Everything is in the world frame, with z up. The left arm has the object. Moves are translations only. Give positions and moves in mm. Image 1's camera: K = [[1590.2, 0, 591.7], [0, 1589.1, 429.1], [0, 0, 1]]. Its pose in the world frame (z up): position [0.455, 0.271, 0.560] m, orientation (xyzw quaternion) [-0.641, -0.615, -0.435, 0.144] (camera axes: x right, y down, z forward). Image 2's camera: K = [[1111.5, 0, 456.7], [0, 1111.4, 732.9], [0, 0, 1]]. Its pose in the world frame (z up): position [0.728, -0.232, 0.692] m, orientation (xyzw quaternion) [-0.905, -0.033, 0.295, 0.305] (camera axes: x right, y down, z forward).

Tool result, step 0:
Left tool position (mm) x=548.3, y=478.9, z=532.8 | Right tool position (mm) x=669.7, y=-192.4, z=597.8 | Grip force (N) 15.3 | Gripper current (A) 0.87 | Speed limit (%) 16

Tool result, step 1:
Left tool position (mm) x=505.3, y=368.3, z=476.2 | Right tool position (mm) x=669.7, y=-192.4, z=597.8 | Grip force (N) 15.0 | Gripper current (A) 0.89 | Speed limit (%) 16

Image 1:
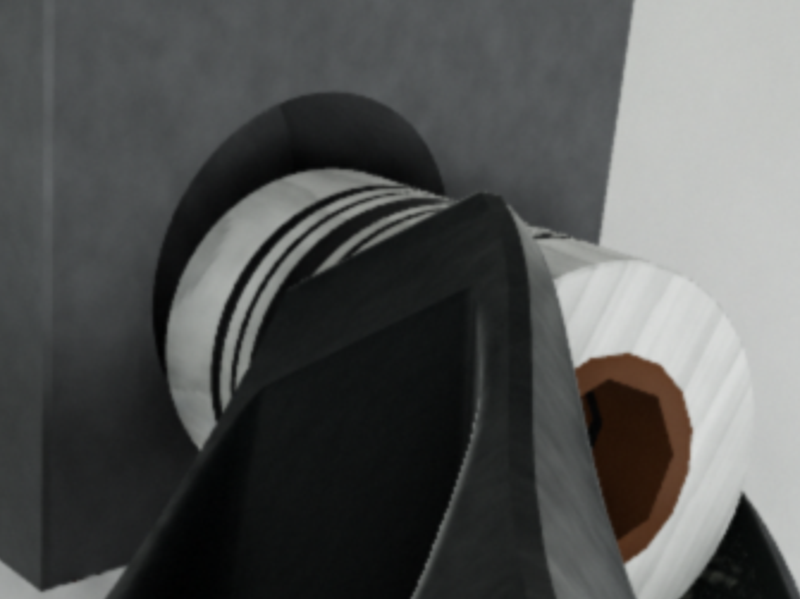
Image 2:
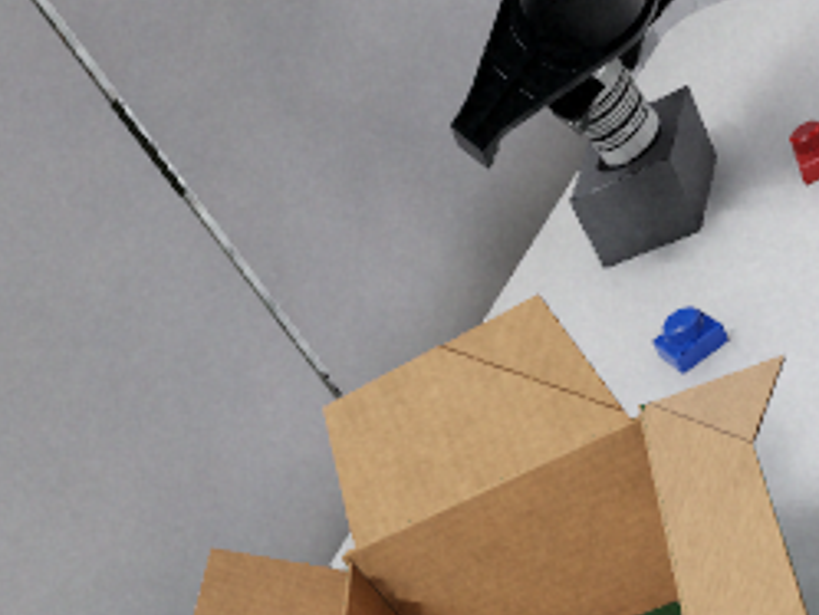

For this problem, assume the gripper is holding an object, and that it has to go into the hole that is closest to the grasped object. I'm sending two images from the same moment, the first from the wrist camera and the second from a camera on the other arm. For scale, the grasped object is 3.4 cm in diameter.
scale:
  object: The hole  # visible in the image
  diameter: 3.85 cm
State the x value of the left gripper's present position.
505.3
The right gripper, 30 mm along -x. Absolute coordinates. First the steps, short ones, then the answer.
Now at x=669.7, y=-192.4, z=597.8
Move by x=-30.0, y=0.0, z=0.0
x: 669.7 - 30.0 = 639.7
y: -192.4 + 0.0 = -192.4
z: 597.8 + 0.0 = 597.8
So: x=639.7, y=-192.4, z=597.8
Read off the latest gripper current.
0.89 A
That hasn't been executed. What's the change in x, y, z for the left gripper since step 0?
x=-43.0, y=-110.6, z=-56.6
